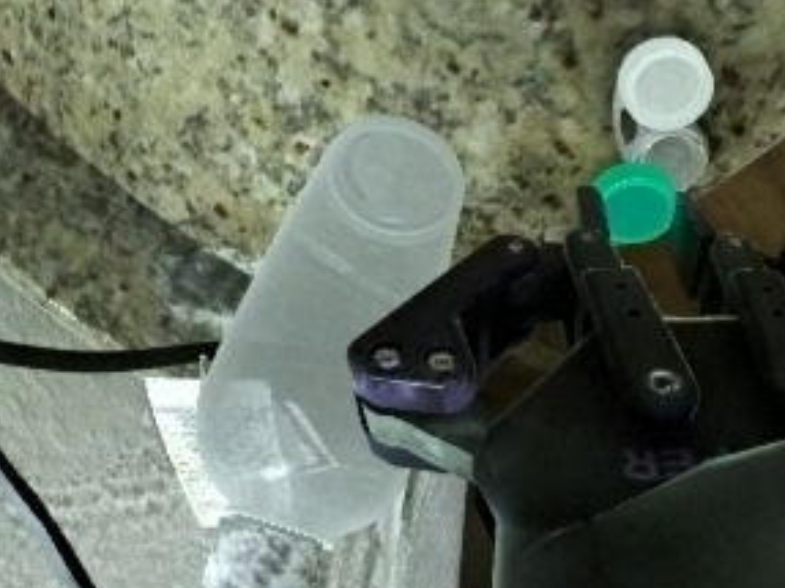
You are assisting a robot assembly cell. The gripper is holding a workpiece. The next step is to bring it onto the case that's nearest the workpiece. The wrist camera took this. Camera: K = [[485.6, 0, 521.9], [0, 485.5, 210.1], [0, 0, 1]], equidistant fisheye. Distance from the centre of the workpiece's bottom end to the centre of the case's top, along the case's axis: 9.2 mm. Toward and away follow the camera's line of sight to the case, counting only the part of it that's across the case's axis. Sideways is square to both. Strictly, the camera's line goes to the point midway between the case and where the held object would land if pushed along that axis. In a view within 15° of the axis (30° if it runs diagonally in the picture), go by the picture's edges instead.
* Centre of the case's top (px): (671, 165)
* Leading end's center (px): (631, 197)
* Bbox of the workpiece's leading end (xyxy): [588, 161, 674, 229]
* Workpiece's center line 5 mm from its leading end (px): (633, 206)
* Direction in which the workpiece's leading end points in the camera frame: [0.04, -0.66, 0.75]
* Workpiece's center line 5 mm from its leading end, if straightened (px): (634, 206)
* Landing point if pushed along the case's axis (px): (628, 181)
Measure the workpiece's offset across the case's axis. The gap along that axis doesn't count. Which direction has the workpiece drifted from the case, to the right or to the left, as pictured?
It has drifted to the left.
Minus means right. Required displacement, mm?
-17 mm
